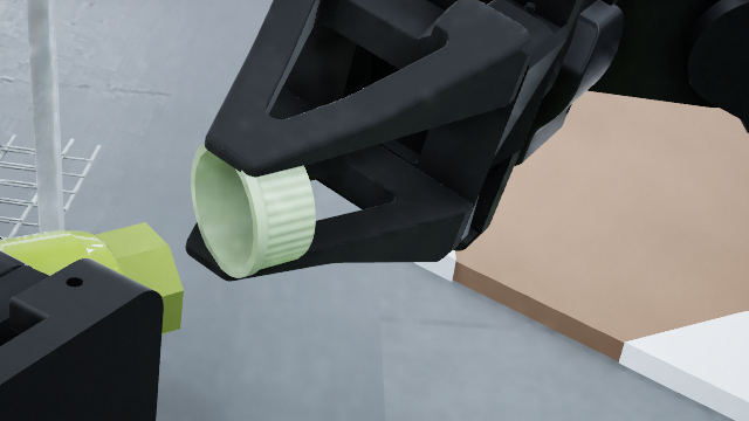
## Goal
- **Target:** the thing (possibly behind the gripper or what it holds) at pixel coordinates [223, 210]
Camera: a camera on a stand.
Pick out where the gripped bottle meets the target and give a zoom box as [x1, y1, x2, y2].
[10, 91, 340, 421]
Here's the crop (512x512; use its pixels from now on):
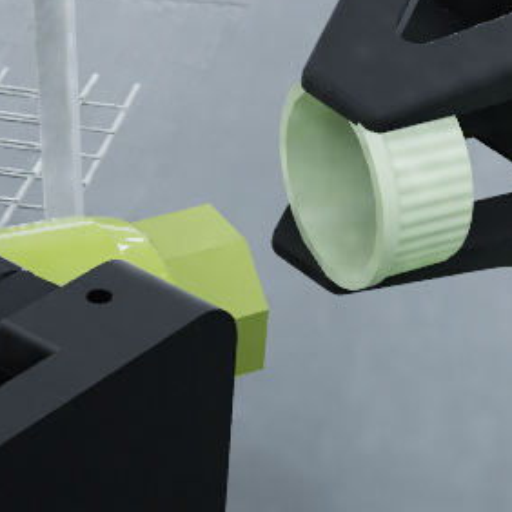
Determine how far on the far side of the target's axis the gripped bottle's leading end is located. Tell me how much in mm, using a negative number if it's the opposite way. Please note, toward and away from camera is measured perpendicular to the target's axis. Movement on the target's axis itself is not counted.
5.3
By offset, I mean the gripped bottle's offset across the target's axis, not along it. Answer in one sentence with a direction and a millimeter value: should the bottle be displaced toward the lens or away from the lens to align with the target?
It should be displaced 5.3 mm toward the lens.
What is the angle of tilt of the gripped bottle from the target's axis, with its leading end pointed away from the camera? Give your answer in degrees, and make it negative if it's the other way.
5
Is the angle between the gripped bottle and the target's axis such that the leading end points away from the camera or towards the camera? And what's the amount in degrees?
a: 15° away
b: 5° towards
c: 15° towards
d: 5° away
d
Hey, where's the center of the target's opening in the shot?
(330, 184)
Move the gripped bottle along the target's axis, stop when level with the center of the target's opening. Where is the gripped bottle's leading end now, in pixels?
(336, 261)
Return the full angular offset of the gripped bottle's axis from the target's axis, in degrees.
5°
